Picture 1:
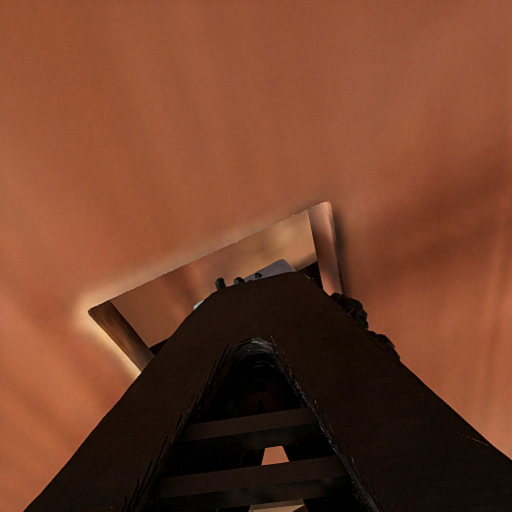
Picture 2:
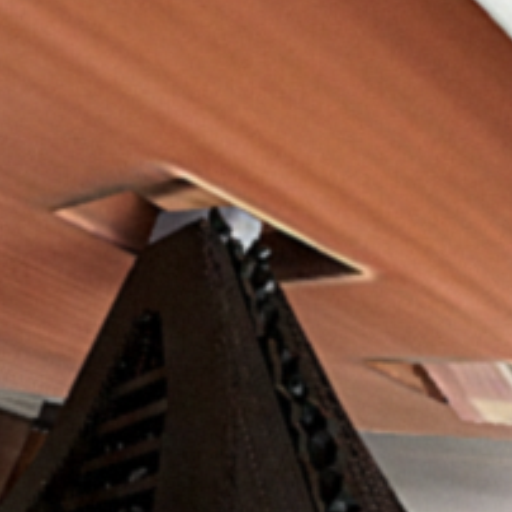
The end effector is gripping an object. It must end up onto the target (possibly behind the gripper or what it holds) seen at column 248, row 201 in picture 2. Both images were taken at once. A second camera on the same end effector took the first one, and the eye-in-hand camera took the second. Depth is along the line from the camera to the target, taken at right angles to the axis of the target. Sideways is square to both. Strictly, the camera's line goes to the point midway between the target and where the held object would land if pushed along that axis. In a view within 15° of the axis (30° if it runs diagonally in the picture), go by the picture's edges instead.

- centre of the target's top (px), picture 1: (219, 265)
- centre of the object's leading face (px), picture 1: (247, 289)
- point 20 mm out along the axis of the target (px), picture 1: (259, 348)
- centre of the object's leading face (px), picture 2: (211, 215)
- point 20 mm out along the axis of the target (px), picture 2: (215, 330)
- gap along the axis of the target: 3.7 mm
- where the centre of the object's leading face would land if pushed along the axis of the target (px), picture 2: (217, 192)
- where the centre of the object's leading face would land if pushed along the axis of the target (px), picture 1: (240, 277)
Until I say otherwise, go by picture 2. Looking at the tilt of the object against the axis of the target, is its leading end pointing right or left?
right
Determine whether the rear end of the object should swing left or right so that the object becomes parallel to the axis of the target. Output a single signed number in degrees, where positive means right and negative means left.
+3.6
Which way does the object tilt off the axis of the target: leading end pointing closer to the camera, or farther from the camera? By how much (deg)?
3.9° closer
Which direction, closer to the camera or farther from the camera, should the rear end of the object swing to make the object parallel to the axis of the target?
closer
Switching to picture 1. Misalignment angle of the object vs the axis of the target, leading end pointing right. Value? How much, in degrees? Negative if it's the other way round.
-5.2
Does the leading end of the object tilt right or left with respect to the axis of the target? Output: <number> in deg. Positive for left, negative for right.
+5.2
